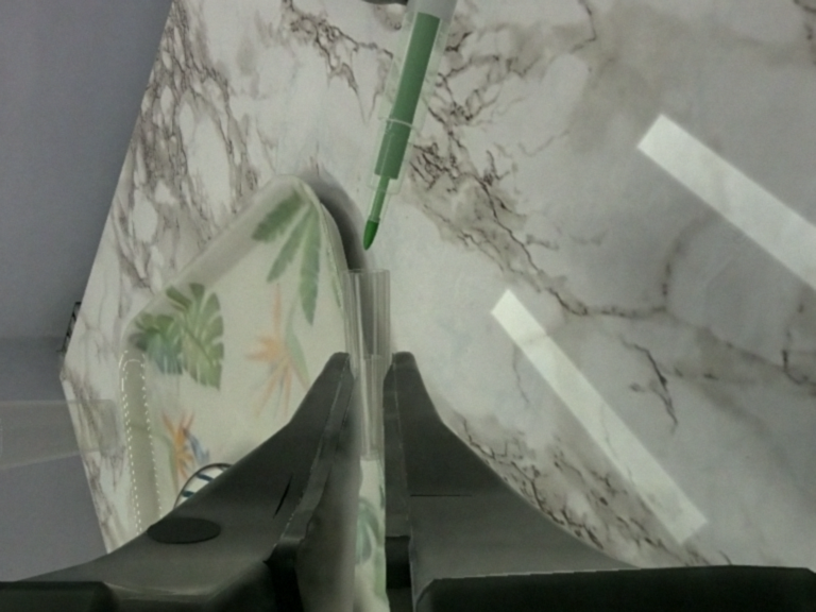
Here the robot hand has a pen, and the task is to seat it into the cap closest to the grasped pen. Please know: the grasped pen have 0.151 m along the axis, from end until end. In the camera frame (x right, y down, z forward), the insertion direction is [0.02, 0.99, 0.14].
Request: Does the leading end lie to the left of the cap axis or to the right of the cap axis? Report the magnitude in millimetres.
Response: 0.1 mm right
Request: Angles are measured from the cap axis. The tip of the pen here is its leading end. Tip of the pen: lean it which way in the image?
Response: Right
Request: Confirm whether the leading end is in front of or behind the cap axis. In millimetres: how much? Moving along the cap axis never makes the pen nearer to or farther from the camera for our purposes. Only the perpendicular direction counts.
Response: Hard to tell from this view: somewhere between 11.0 mm in front and 1.0 mm behind. A closer look or another angle would help.
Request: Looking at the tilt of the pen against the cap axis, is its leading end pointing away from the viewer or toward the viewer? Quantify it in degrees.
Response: 2° toward
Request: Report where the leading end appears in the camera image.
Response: [365, 250]
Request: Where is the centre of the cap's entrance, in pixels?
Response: [365, 271]
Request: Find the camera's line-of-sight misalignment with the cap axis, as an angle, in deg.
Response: 85
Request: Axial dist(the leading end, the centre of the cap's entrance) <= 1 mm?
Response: no
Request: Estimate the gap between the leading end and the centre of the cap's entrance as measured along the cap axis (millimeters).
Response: 4.6
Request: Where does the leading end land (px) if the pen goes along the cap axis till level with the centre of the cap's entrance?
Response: [366, 271]
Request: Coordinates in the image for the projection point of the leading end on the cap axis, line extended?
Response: [364, 249]
